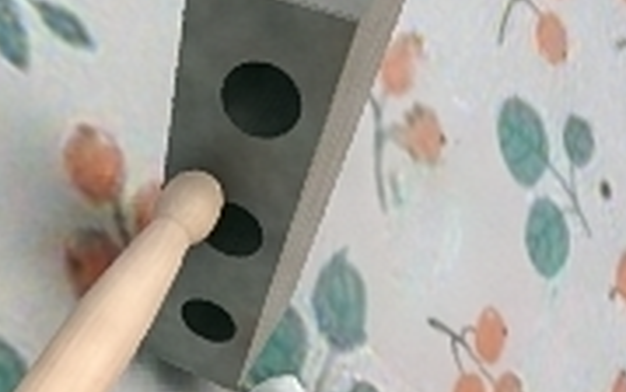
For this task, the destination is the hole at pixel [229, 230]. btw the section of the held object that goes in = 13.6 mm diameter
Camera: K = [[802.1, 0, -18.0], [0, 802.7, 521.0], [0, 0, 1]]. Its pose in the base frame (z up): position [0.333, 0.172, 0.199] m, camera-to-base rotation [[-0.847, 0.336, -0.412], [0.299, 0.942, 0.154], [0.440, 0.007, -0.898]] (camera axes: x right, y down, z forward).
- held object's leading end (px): (206,181)
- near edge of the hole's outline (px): (245,208)
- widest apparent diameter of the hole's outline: 70 px
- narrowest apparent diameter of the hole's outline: 50 px
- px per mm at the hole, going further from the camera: 3.1
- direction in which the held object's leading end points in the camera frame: [0.55, -0.81, 0.23]
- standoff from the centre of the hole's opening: 0 mm
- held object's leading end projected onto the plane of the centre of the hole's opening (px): (206,180)
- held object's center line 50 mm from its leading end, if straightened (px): (89,351)
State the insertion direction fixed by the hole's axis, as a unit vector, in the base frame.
[-0.84, -0.55, 0.00]
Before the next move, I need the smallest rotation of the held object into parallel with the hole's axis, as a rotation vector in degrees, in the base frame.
[1, -1, -1]
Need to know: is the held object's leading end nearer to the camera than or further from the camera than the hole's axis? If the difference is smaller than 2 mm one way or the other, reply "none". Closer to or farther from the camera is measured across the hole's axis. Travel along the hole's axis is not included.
nearer
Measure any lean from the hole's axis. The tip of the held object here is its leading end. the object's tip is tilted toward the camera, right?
yes
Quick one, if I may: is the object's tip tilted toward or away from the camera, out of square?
Toward
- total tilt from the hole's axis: 2°
